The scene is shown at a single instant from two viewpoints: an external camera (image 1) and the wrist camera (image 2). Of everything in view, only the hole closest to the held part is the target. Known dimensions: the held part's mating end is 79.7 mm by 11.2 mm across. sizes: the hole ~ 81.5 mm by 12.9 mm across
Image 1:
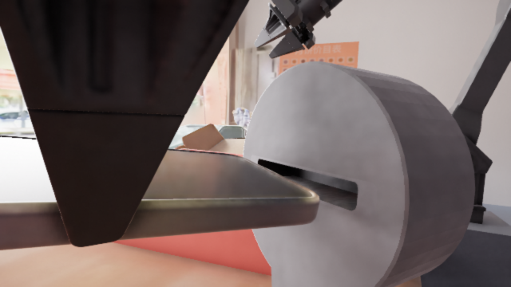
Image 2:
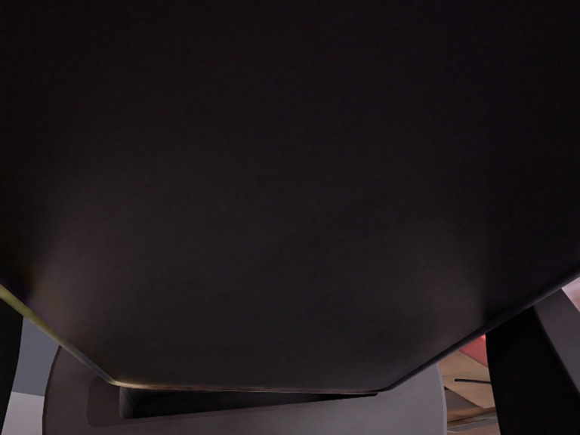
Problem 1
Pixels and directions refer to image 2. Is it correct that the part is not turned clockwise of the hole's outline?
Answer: No
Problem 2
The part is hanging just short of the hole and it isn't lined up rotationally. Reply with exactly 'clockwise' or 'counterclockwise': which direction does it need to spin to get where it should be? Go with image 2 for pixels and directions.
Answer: counterclockwise
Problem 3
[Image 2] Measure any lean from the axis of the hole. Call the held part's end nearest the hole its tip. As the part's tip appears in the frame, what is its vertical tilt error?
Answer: Tip tilted up
